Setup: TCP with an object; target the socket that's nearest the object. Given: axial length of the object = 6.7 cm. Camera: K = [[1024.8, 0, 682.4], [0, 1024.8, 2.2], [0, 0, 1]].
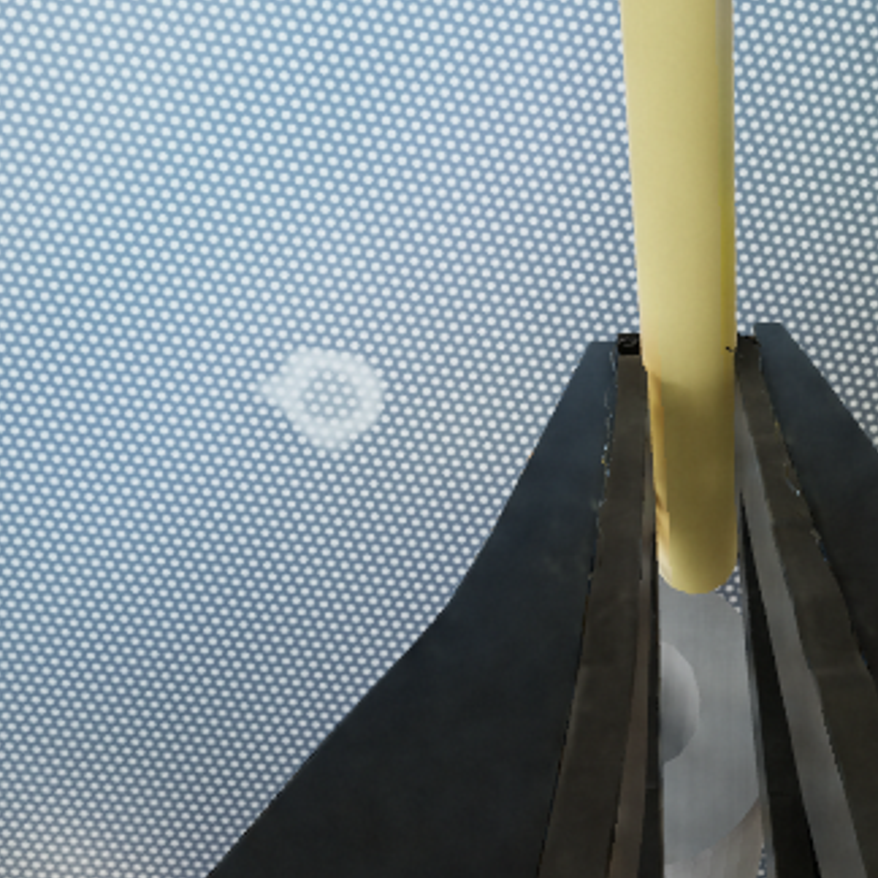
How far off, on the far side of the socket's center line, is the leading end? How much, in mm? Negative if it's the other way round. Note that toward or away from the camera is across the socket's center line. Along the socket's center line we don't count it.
3.5
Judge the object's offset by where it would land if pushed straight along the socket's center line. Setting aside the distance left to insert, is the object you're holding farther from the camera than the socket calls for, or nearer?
Farther
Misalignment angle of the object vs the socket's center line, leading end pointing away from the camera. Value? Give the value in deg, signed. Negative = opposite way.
1.4
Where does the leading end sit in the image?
[696, 567]
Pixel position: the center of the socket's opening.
[637, 699]
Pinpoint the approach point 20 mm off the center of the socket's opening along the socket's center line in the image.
[647, 566]
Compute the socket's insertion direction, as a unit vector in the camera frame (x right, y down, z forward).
[-0.06, 0.90, 0.43]
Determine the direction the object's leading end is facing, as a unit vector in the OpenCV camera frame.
[0.03, 0.90, 0.44]
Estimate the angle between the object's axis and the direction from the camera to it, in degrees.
34.8°
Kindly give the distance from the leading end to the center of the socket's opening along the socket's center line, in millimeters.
15.7 mm
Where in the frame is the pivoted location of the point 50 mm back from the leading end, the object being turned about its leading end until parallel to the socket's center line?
[742, 129]
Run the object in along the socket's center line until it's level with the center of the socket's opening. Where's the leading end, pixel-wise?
[686, 669]
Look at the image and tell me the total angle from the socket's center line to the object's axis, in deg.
5.5°
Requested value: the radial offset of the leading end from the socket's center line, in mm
5.9 mm
